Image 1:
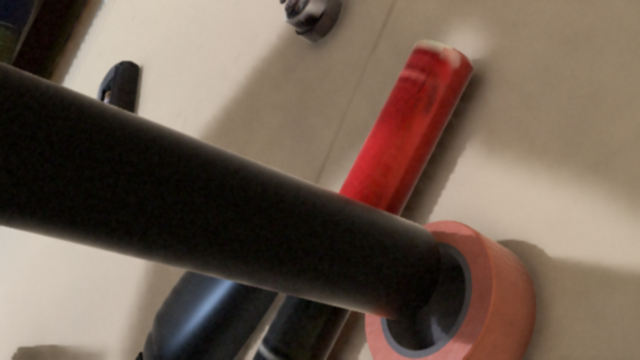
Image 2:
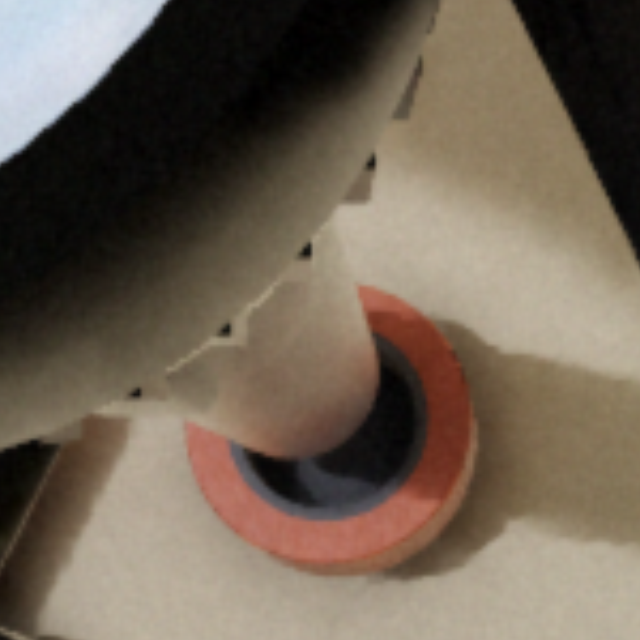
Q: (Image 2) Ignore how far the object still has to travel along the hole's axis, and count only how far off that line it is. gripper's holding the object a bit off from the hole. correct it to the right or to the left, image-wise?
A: to the right
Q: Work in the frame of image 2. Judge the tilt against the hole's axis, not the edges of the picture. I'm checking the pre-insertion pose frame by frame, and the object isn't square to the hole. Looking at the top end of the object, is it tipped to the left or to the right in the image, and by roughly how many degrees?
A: To the right, about 4°
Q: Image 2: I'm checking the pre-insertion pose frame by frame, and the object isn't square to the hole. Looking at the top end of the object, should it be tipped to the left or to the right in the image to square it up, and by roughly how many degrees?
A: To the left, about 4°
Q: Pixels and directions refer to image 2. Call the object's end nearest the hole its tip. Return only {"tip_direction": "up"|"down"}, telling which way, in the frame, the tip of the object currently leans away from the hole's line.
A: {"tip_direction": "up"}
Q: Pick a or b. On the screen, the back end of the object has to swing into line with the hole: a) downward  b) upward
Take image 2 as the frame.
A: b
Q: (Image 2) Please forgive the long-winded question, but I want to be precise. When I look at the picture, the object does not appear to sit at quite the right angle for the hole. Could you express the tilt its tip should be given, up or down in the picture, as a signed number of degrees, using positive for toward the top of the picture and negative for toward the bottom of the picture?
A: -8°
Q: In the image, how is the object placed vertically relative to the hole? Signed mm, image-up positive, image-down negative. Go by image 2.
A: +6.9 mm
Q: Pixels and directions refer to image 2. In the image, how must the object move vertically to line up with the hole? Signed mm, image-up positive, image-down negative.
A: -6.9 mm
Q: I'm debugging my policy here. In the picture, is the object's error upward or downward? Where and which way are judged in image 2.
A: Upward
